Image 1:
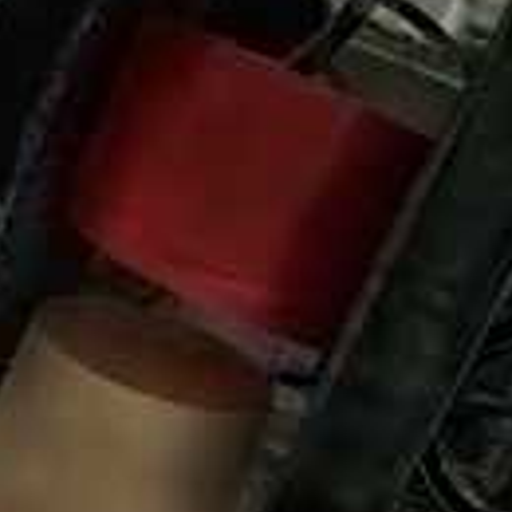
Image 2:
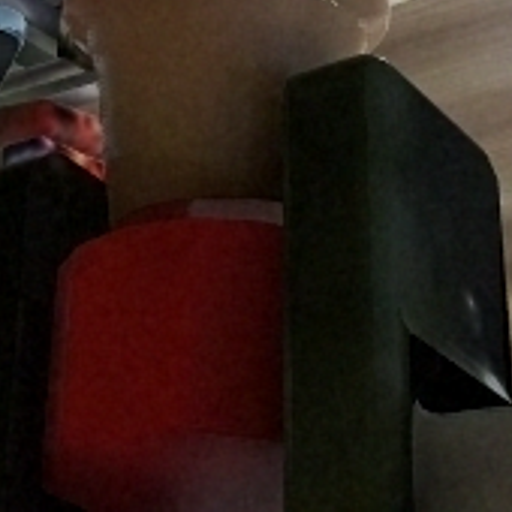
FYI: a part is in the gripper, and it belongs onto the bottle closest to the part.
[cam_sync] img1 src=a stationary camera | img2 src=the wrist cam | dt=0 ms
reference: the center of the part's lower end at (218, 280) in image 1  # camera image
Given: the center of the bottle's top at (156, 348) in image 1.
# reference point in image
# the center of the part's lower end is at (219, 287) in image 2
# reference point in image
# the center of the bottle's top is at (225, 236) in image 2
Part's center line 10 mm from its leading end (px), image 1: (277, 151)
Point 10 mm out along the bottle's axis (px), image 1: (205, 215)
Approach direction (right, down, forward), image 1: [-0.37, 0.92, 0.13]
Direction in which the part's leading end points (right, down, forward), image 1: [-0.42, 0.91, 0.03]
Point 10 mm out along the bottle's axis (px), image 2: (224, 364)
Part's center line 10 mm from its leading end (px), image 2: (215, 418)
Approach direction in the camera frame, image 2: [0.01, -0.92, 0.40]
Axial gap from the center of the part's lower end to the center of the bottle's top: 5 mm
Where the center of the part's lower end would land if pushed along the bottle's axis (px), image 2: (220, 219)
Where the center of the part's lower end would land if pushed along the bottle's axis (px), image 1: (193, 347)

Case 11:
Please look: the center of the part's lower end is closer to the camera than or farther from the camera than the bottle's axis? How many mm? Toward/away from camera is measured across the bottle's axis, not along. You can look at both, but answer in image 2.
4 mm closer

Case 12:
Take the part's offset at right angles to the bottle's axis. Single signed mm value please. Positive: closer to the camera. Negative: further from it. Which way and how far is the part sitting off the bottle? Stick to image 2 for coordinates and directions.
4

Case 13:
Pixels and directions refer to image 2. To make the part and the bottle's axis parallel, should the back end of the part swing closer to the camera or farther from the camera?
Farther

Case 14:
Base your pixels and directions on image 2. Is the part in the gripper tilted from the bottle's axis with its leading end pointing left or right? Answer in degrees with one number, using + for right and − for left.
1
